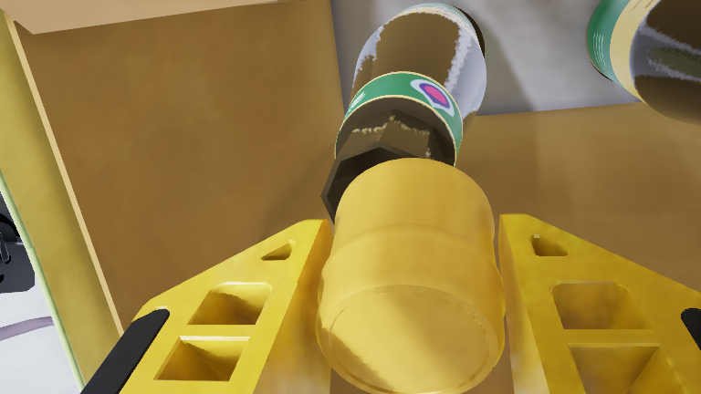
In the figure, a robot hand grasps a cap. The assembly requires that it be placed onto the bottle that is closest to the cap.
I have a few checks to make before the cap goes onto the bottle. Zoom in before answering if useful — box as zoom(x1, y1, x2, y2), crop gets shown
zoom(310, 104, 600, 394)
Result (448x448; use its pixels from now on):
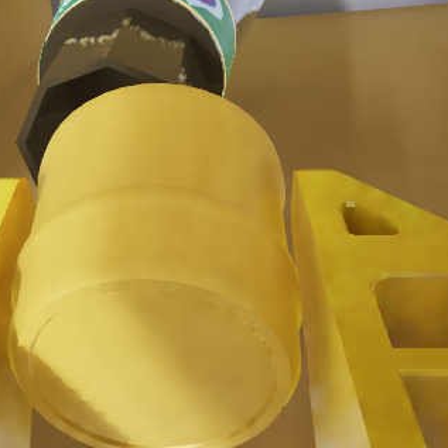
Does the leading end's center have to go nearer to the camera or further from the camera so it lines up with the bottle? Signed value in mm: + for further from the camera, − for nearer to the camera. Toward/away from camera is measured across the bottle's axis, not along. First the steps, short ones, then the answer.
Leading end at (159, 185), bottle at (107, 148)
Gap along the axis ≈ 7.7 mm
Pushed straight on, it lands at (163, 163)
Its miss has a component of 0.7 px further from the camera
Scale that way ≈ 6.08 px/mm
Offset = 0.7 / 6.08 = 0.1 mm
So: -0.1
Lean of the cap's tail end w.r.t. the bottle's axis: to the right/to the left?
Right
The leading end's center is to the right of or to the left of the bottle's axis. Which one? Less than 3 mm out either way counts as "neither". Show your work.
Leading end at (159, 185), bottle at (107, 148)
Gap along the axis ≈ 7.7 mm
Pushed straight on, it lands at (163, 163)
Its miss has a component of 58.2 px to the right
Scale that way ≈ 6.69 px/mm
Offset = 58.2 / 6.69 = 8.7 mm
So: Right
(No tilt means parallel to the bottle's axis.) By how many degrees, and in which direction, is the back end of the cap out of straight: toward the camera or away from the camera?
12°, away from the camera
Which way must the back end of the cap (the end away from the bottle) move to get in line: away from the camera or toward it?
Toward it
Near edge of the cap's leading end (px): (191, 85)
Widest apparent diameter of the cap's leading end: 241 px
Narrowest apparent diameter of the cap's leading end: 188 px
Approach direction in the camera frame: [0.18, -0.38, 0.91]
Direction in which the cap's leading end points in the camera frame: [0.12, -0.58, 0.81]
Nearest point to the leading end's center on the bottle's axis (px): (99, 168)
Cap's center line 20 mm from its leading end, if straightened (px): (146, 255)
